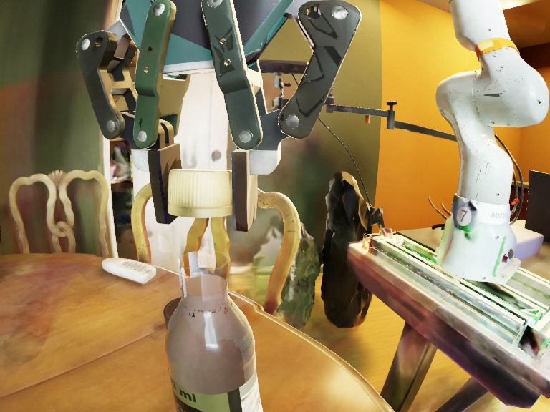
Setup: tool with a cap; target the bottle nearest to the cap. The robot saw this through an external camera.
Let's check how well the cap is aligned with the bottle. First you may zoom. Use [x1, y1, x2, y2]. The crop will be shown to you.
[100, 130, 280, 310]
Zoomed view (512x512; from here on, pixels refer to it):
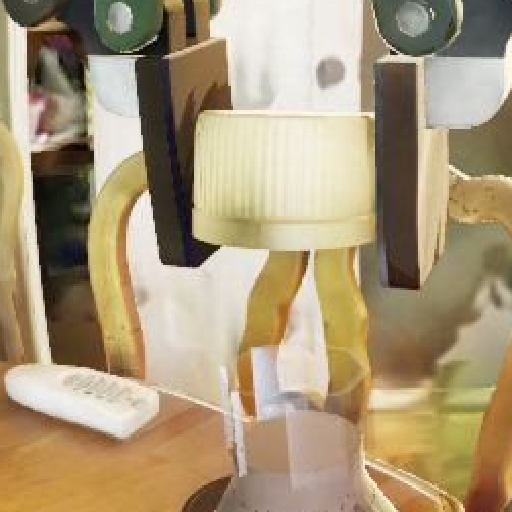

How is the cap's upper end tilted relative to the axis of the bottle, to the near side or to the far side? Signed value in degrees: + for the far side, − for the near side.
4.0

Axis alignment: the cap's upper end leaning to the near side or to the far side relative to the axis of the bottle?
Far side

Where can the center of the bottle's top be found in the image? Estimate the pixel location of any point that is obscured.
(294, 368)

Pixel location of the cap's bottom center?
(289, 231)

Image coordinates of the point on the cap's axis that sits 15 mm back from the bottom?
(289, 142)

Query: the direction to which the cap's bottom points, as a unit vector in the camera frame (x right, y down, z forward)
[-0.04, 0.99, 0.15]

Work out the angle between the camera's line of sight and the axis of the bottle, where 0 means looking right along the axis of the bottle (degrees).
66.3 degrees

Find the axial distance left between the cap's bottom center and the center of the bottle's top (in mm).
25.4 mm

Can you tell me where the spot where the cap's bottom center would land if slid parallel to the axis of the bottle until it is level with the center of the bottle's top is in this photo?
(294, 368)

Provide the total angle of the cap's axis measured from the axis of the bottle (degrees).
4.2 degrees
